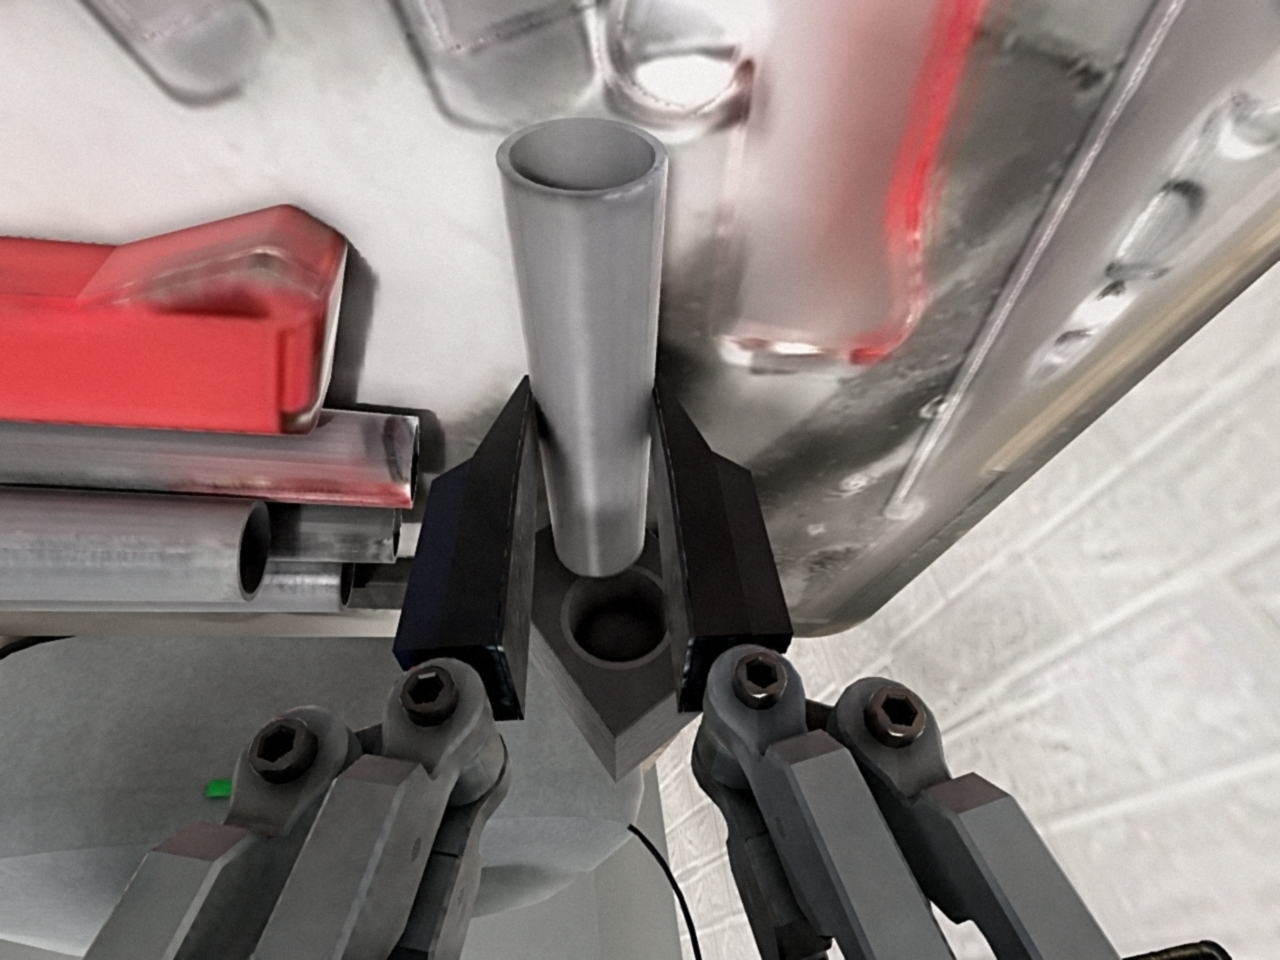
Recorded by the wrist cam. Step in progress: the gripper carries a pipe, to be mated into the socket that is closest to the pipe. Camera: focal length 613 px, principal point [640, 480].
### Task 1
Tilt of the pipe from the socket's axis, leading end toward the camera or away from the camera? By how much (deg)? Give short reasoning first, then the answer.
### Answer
Leading end at [599, 539]
50 mm back along its center line: [592, 390]
If it were straight, that would be at [593, 386]
The difference has a component of 4.2 px toward the camera
At about 3.77 px/mm, that's 4.2 / 3.77 = 1.1 mm
Its tail end leans asin(1.1 / 50) = 1° that way, so its leading end points away from the camera
So: 1° away
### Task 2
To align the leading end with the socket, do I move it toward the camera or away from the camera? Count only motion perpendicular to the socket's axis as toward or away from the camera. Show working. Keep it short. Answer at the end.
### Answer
Leading end at [599, 539], socket at [619, 613]
Gap along the axis ≈ 15.4 mm
Pushed straight in, it lands at [600, 571]
Its miss has a component of 41.6 px away from the camera
Scale that way ≈ 3.45 px/mm
Offset = 41.6 / 3.45 = 12.1 mm
So: Toward
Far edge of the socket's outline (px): [617, 568]
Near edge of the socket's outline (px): [620, 662]
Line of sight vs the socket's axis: 27°
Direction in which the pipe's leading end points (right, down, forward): [-0.03, 0.61, 0.79]
